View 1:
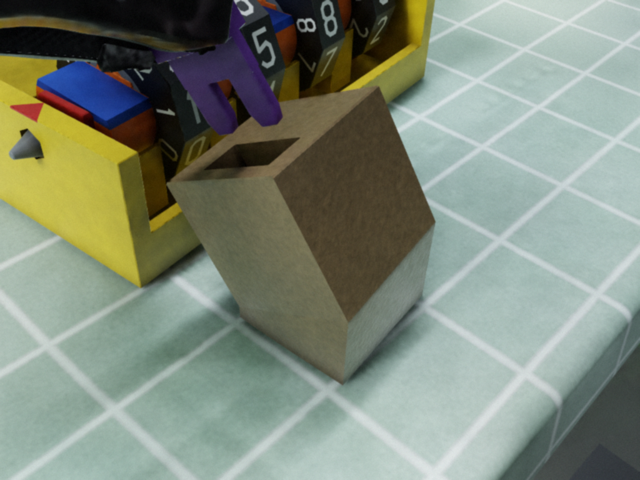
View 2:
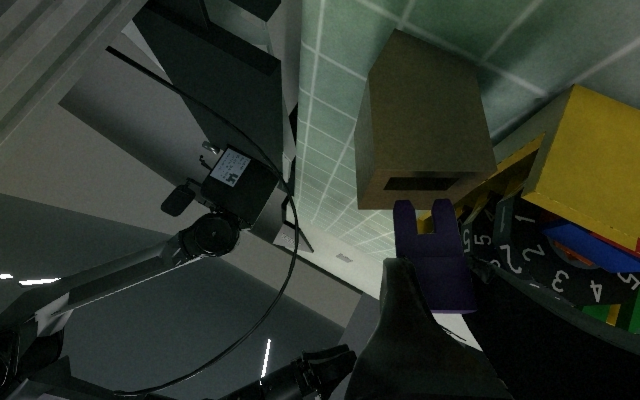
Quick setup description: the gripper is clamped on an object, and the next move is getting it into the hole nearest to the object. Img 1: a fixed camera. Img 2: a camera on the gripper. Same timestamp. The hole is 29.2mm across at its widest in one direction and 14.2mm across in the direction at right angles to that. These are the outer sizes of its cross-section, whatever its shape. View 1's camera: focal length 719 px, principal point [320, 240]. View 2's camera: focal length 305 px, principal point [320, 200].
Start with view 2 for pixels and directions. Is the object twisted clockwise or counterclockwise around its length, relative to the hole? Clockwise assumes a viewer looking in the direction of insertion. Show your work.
Across its leading end, its midline runs from [394, 201] to [449, 199]
Matched to the hole, that would run from [394, 199] to [448, 201]
So it's rolled about 9° counterclockwise
Final answer: Counterclockwise
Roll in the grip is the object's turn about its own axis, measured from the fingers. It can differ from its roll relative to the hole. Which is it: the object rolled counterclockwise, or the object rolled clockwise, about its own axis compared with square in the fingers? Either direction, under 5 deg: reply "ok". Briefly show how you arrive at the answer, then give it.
Across its leading end, its midline runs from [394, 201] to [449, 199]
Square in the fingers, that would run from [394, 199] to [448, 201]
So it's rolled about 9° counterclockwise
Final answer: Counterclockwise
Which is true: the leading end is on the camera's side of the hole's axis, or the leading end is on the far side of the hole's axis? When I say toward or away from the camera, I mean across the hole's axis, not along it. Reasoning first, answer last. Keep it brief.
View 2: leading end at [421, 200], hole at [419, 184]
View 1: leading end at [250, 127], hole at [250, 154]
Let g be the gap along the axis, d the offset away from view 2's camera, and s the offset to the right in view 2
s ≈ -0.1 mm
In view 2 it looks 7.2 mm out along the axis: 0.93 g + 0.38 d = 7.2
In view 1 it looks 3.6 mm across the axis (right is positive): 0.54 d - 0.84 s = 3.6
Solving: g = 5.1 mm, d = 6.5 mm
Final answer: Far side
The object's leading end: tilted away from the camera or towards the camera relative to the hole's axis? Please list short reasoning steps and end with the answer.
If it were straight, the object would be seen about 71° from end-on
It's seen about 65° from end-on
Its rear end leans 71 - 65 = 6° towards the camera, so its leading end points away from the camera
Final answer: Away
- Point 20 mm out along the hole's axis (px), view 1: [216, 90]
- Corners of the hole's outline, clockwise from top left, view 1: [203, 170], [235, 144], [301, 137], [268, 165]
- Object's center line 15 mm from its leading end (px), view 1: [223, 82]
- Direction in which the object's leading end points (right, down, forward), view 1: [0.44, 0.74, 0.51]
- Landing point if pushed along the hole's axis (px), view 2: [420, 189]
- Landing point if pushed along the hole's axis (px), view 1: [259, 143]
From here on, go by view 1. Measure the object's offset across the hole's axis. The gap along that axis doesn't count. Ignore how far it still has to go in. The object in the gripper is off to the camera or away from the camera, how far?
Away from the camera, 5.3 mm.
